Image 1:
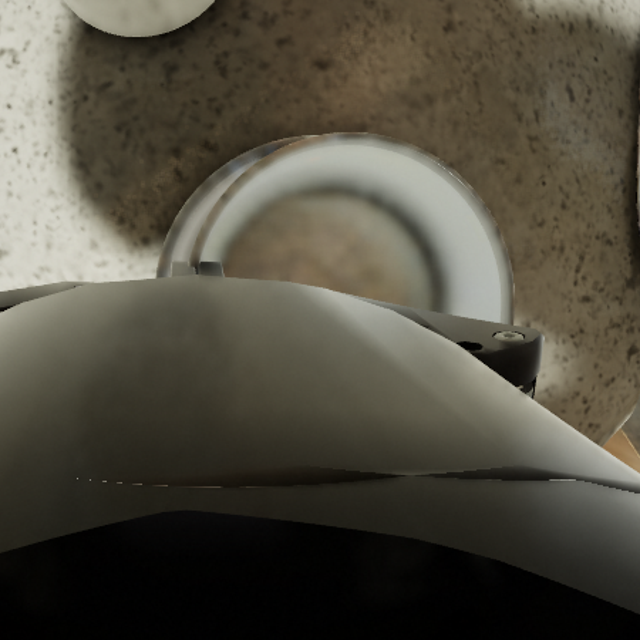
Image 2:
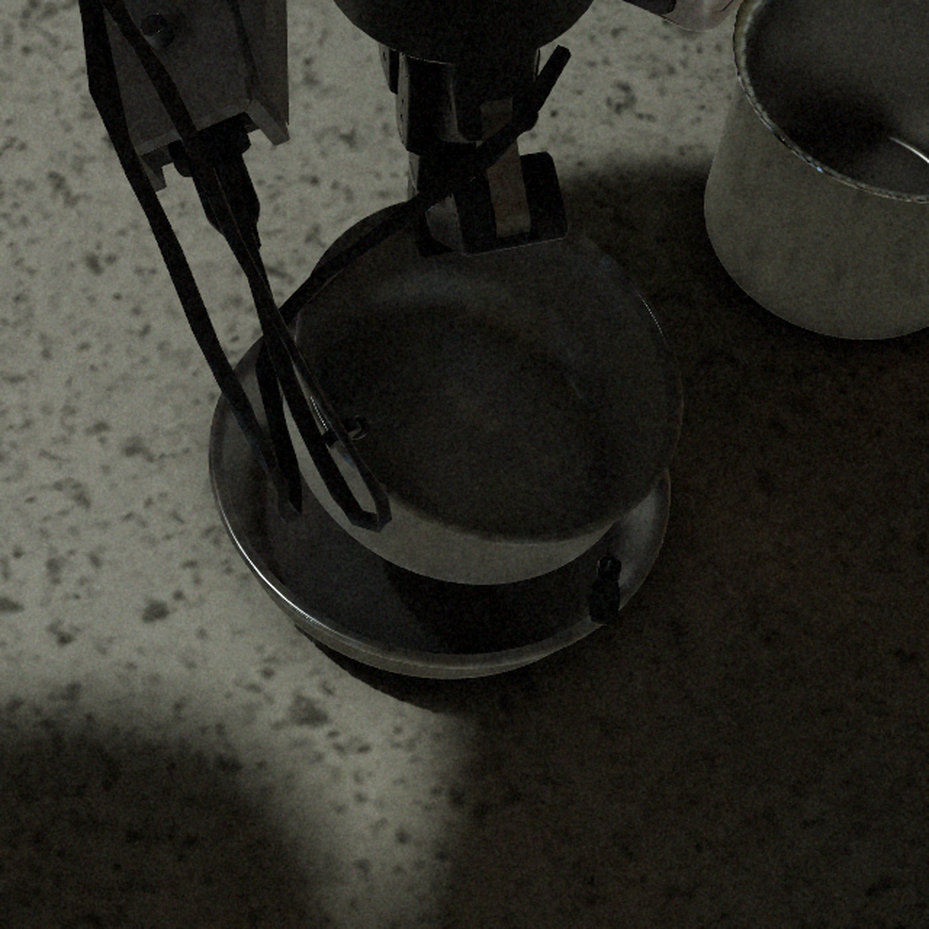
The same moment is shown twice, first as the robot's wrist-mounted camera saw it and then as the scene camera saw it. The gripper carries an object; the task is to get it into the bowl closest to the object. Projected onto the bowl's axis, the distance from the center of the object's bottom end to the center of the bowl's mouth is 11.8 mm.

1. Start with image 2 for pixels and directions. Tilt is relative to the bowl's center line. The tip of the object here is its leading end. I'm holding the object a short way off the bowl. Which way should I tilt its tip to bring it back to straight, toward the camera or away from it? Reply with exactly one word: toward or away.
toward
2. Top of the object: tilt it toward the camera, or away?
Away
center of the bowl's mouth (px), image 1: (323, 299)
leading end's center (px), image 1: (327, 303)
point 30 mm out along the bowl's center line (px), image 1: (338, 310)
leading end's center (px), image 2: (447, 440)
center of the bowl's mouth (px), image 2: (441, 465)
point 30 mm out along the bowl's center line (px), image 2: (457, 405)
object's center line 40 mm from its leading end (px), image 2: (490, 368)
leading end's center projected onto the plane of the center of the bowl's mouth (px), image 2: (441, 463)
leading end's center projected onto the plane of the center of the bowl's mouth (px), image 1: (322, 299)
